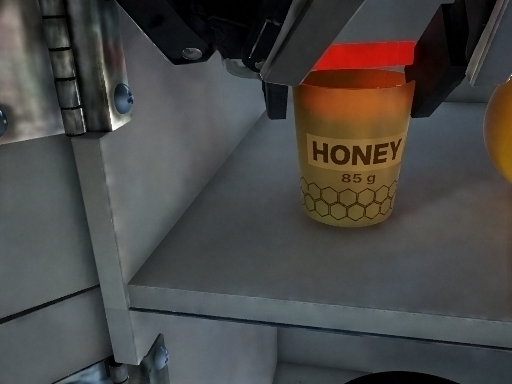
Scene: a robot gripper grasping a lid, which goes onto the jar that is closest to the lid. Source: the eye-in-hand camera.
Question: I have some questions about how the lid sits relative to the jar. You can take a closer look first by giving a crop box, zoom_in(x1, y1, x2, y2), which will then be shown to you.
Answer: zoom_in(220, 0, 510, 290)
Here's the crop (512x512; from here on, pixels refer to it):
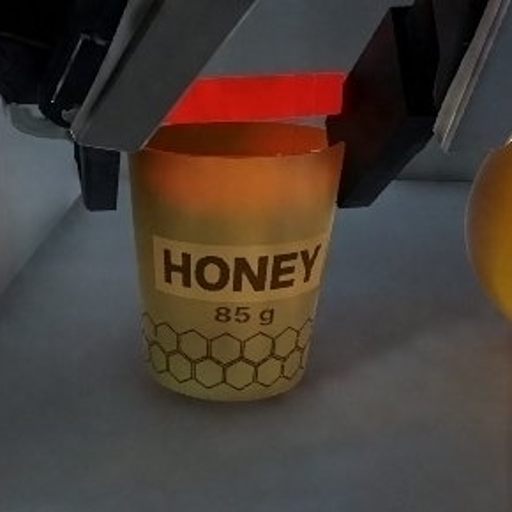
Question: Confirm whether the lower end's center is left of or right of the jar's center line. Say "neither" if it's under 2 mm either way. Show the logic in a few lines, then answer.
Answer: Lower end at (218, 117), jar at (234, 136)
Gap along the axis ≈ 3.5 mm
Pushed straight on, it lands at (217, 134)
Its miss has a component of 17.3 px left
Scale that way ≈ 4.85 px/mm
Offset = 17.3 / 4.85 = 3.6 mm
Final answer: left
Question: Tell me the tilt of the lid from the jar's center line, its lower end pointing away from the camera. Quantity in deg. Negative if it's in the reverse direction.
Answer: -6
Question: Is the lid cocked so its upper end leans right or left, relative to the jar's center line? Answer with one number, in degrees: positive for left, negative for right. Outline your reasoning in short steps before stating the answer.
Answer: Lower end at (218, 117)
10 mm back along its center line: (218, 67)
If it were straight, that would be at (220, 67)
The difference has a component of 1.6 px left
At about 4.94 px/mm, that's 1.6 / 4.94 = 0.3 mm
Its upper end leans asin(0.3 / 10) = 2° that way, so its lower end points right
Final answer: +2
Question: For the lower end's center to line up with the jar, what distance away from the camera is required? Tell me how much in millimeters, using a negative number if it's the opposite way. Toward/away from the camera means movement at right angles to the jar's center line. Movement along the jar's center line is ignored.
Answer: -2.6
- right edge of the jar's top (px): (348, 136)
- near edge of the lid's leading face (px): (216, 122)
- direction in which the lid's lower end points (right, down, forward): [0.04, 0.96, 0.29]
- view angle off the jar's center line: 81°
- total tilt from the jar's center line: 7°
